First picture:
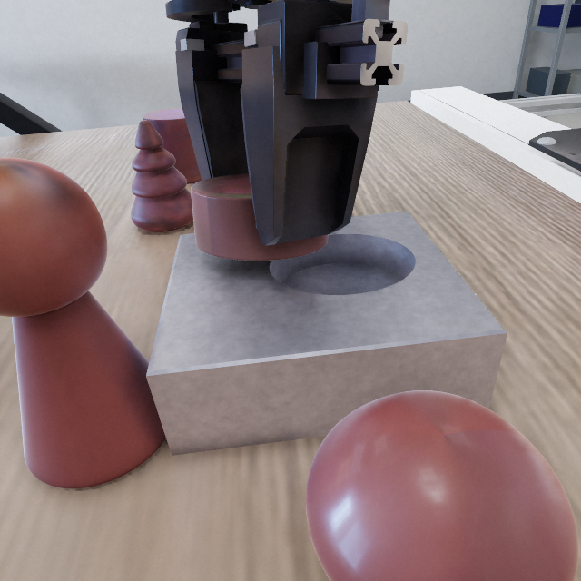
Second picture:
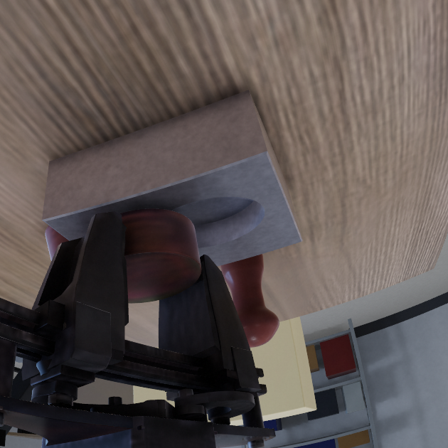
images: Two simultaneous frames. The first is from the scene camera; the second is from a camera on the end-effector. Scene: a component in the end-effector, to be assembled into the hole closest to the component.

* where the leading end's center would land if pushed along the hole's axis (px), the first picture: (263, 253)
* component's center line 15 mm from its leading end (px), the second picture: (141, 273)
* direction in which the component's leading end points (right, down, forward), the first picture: [0.01, 0.90, 0.43]
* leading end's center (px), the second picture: (139, 238)
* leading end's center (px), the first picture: (262, 242)
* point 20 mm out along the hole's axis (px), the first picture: (341, 197)
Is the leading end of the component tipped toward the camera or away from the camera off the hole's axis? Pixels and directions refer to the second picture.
away
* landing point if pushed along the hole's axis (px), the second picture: (139, 229)
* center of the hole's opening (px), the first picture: (341, 261)
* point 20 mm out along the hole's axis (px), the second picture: (214, 274)
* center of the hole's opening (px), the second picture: (207, 225)
